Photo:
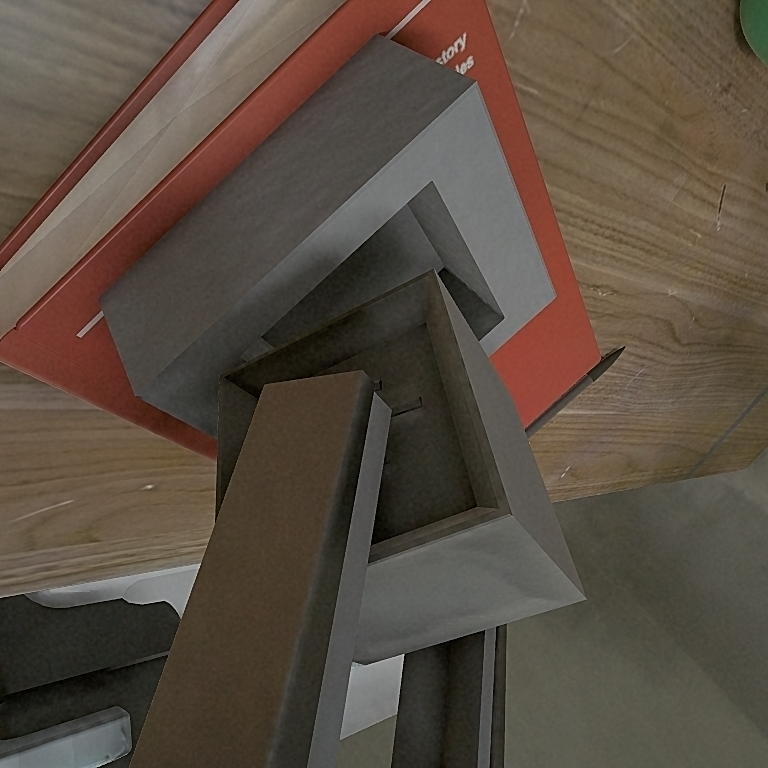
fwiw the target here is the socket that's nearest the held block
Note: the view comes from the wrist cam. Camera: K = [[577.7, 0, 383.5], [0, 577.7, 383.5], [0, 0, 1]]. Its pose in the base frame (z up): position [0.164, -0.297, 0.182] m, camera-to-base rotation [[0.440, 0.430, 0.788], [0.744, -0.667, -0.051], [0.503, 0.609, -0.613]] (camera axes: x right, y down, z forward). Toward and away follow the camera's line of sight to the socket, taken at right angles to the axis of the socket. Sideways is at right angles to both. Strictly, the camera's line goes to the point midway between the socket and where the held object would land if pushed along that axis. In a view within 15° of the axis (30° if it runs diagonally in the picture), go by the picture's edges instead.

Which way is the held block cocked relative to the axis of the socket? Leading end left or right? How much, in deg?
22° right

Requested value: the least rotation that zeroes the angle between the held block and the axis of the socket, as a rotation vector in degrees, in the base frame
[-22, 5, 0]

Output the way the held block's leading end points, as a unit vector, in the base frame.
[0.09, 0.37, -0.93]

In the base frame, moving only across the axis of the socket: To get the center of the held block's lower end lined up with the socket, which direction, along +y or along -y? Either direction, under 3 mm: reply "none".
+y

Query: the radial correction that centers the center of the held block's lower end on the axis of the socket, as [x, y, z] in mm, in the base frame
[4.3, 11.2, 0.0]

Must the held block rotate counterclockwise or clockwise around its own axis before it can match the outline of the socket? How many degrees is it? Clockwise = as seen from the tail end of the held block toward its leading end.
1° counterclockwise
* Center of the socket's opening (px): (391, 334)
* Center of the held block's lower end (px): (378, 387)
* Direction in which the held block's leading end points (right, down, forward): [-0.15, -0.77, 0.62]
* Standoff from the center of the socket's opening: 14 mm
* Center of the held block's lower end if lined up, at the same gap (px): (419, 364)
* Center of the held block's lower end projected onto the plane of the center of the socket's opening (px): (352, 355)
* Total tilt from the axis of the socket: 22°
